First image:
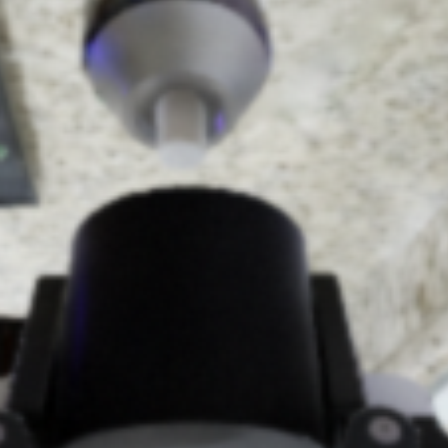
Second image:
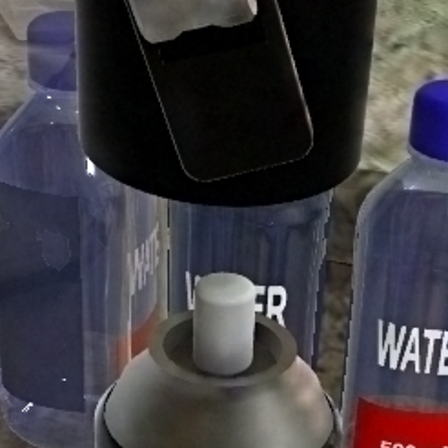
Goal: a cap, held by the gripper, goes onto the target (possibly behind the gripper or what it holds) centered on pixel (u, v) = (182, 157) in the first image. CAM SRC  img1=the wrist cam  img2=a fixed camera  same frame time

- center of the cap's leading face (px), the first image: (189, 256)
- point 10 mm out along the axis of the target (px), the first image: (183, 189)
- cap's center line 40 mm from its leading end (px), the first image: (190, 432)
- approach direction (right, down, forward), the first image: [-0.06, -0.84, 0.54]
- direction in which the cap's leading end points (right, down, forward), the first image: [-0.03, -0.84, 0.54]
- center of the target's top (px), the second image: (225, 284)
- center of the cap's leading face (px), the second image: (222, 139)
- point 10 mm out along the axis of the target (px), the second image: (227, 239)
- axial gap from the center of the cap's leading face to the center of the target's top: 30 mm
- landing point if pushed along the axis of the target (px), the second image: (216, 282)
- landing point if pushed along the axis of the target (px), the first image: (185, 152)
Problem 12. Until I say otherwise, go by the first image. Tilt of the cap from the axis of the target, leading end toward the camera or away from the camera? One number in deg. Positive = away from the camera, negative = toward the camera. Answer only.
0
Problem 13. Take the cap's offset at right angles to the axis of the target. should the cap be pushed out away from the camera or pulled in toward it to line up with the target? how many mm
pushed out away from the camera, 2 mm
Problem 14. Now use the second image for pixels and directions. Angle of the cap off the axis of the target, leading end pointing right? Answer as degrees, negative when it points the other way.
0
